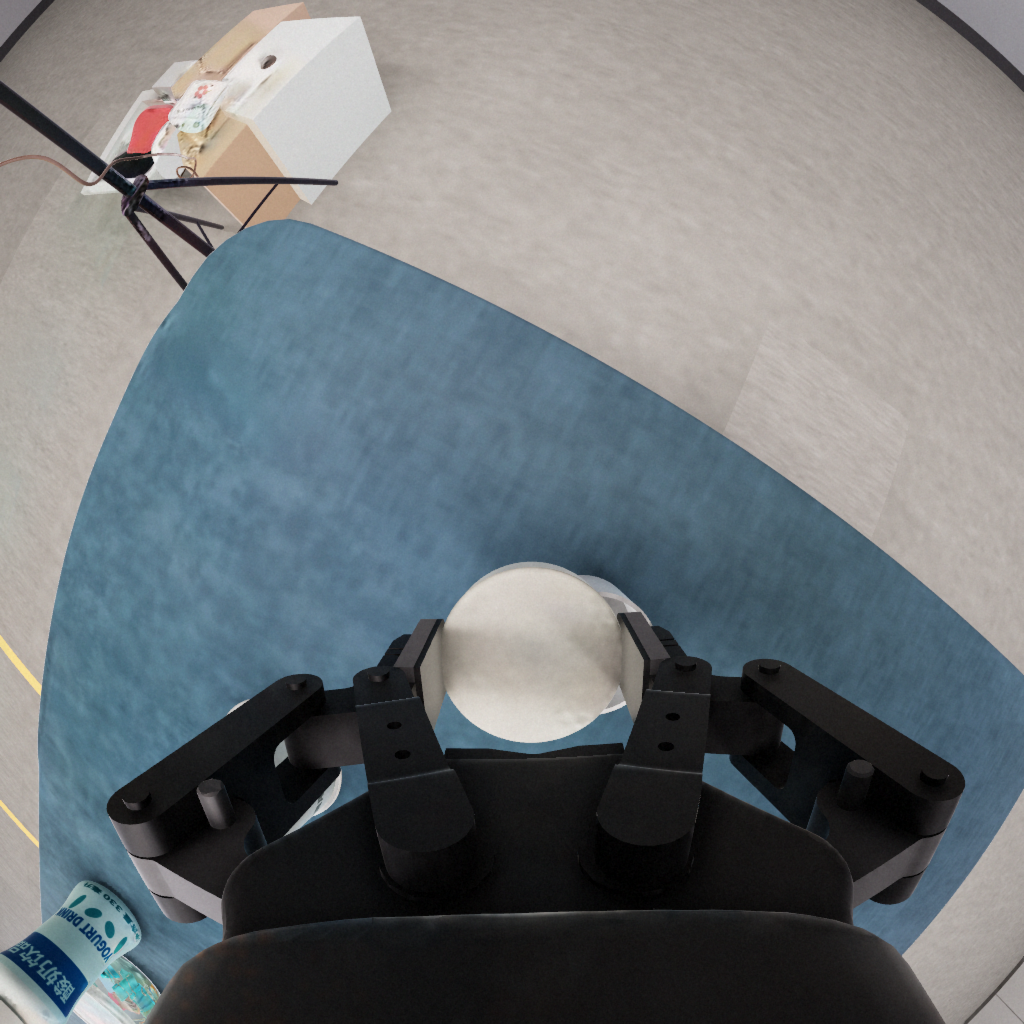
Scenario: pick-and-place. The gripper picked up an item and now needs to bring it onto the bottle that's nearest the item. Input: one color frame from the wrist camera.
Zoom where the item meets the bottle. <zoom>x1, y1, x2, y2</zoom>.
<zoom>320, 420, 760, 860</zoom>
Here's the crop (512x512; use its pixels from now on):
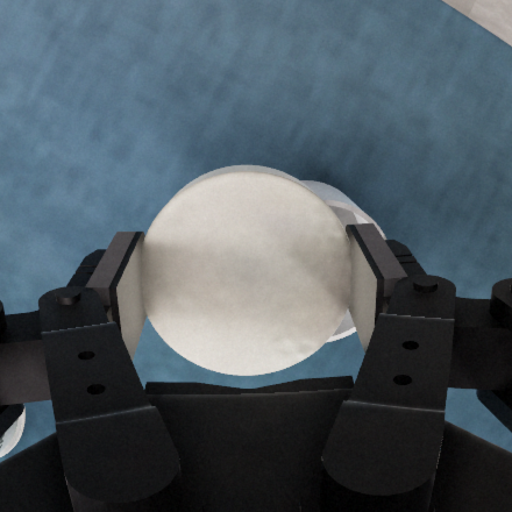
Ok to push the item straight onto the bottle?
No. Shift the item 0.0194 m right and 0.0181 m away from the camera. Then slide it straight on.
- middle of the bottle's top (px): (319, 274)
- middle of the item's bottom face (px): (245, 258)
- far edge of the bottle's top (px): (339, 339)
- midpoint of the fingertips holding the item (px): (246, 268)
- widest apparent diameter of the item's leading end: 190 px
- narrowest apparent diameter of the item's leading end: 179 px
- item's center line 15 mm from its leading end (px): (246, 275)
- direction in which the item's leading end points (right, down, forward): [0.03, -0.03, 1.00]
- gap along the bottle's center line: 0.0213 m
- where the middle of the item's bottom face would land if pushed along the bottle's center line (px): (244, 241)
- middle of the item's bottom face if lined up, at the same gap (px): (330, 294)
